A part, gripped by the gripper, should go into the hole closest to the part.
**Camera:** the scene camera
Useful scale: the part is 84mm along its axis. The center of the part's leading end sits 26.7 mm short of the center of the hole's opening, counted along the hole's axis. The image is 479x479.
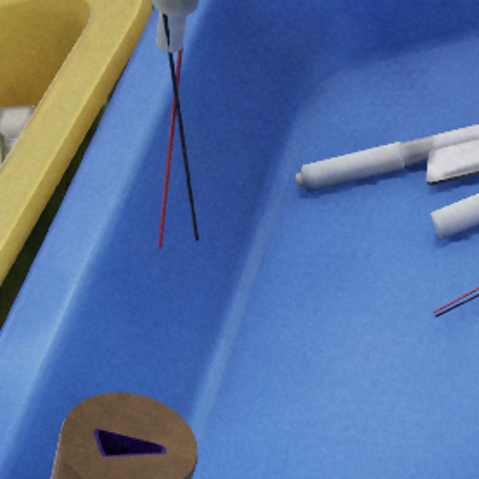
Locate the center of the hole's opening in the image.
[130, 441]
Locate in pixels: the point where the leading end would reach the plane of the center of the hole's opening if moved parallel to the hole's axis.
[134, 423]
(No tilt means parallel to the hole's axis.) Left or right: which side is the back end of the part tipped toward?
Left
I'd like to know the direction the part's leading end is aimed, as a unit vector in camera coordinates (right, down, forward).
[-0.10, 0.50, 0.86]
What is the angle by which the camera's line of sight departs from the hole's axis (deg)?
45
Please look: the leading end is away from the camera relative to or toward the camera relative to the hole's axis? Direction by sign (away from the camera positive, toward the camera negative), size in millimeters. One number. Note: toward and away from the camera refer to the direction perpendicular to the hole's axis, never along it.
3.0
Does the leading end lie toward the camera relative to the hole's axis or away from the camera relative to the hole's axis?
away
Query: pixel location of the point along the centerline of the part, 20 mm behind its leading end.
[199, 106]
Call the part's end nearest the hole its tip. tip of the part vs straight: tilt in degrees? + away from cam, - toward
+12°
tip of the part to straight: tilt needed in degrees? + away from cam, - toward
-12°
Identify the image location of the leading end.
[178, 244]
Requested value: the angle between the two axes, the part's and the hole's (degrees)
12
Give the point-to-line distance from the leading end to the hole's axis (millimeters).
3.0
